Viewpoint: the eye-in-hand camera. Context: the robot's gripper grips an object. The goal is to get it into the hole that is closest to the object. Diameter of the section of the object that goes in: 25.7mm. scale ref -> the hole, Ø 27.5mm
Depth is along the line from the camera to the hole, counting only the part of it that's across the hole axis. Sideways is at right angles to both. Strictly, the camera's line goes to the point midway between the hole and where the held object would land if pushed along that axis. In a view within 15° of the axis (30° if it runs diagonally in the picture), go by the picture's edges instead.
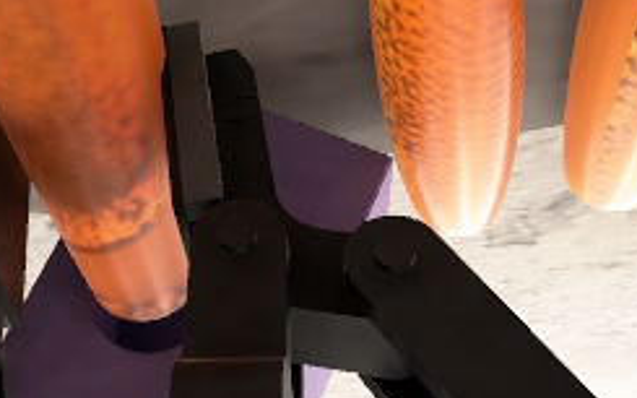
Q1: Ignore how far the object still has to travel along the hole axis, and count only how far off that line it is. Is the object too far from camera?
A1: Yes

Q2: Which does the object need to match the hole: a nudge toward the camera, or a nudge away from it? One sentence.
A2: It needs a nudge toward the camera.

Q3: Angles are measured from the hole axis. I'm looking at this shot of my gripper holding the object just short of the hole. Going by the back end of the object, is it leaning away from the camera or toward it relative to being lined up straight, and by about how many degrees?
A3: Away from the camera, 9°

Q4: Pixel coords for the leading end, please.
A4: (147, 272)

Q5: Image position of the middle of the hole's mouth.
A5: (151, 284)

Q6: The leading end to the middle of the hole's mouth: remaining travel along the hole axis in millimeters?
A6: 1.7 mm

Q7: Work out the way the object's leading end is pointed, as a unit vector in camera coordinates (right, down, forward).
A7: [0.15, 0.60, 0.78]

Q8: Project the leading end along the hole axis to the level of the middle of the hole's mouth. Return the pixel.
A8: (148, 274)

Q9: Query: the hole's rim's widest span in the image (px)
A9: 139 px

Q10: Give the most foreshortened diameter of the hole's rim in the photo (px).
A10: 130 px

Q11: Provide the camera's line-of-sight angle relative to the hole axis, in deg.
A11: 20°

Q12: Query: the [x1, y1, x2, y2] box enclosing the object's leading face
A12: [92, 223, 203, 324]

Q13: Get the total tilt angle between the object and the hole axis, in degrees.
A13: 10°
